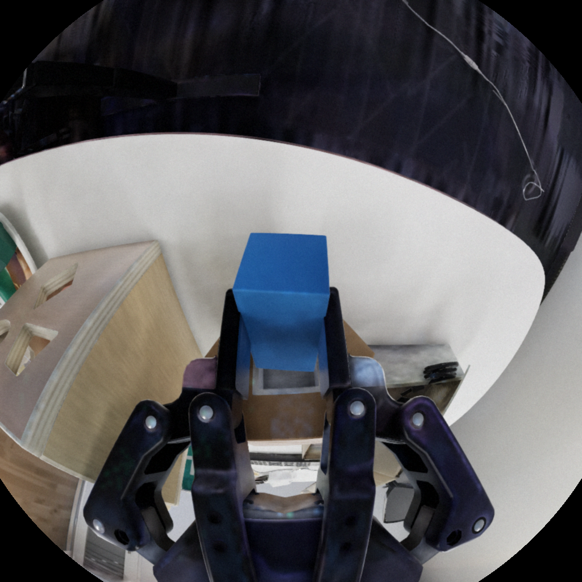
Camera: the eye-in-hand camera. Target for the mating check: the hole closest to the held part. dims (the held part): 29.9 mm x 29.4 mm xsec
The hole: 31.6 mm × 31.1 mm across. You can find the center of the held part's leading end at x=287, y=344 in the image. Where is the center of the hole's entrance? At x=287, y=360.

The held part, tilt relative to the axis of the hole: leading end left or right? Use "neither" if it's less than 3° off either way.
neither
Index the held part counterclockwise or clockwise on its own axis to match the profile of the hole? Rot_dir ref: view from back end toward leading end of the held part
Counterclockwise
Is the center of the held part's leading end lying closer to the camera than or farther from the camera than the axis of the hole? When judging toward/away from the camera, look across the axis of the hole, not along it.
Farther
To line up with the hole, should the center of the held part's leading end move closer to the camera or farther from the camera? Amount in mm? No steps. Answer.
Closer, 6.3 mm
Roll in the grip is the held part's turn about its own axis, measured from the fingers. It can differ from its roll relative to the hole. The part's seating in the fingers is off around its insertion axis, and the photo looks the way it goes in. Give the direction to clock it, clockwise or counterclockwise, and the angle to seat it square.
counterclockwise, 5.1°
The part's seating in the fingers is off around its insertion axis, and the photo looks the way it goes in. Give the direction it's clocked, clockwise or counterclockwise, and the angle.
clockwise, 5.1°
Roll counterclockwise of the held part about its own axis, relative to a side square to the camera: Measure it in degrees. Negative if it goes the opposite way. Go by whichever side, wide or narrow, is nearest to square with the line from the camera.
-6.1
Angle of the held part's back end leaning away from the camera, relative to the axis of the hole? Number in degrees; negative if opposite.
0.5
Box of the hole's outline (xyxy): [258, 334, 319, 389]
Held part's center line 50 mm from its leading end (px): x=285, y=278
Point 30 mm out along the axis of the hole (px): x=284, y=332
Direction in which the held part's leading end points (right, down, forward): [0.00, 0.66, 0.75]
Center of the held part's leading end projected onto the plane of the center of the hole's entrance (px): x=287, y=350
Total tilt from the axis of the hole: 1.4°
